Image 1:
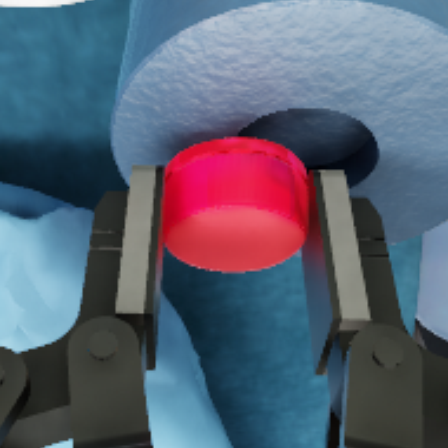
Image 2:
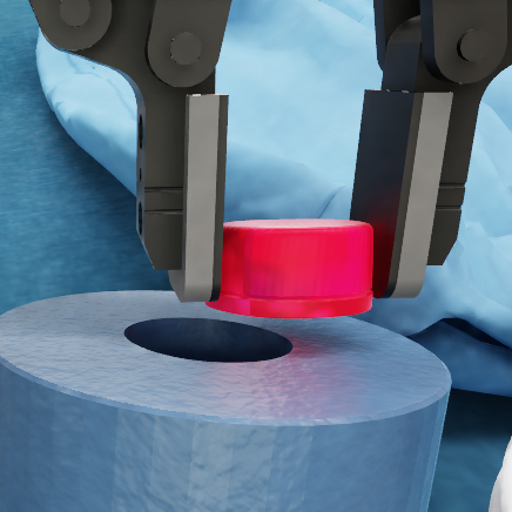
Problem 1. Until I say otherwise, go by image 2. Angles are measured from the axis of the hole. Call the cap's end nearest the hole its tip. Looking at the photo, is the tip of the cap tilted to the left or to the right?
To the right.

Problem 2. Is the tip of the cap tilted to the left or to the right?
The tip is tilted to the right.

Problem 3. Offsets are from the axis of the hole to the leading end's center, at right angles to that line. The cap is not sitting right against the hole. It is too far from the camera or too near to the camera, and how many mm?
Too far from the camera, by 4.9 mm.

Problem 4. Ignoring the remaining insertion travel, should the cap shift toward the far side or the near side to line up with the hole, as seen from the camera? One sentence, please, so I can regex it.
It should shift toward the near side.

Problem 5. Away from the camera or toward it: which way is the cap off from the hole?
away

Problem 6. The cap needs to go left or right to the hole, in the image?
Left

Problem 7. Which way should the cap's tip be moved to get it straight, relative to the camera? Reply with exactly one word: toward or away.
away

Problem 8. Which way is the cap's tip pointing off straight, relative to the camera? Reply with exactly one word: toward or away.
toward

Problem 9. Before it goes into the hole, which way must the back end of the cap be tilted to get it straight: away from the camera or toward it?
The back end must be tilted 3° toward the camera.
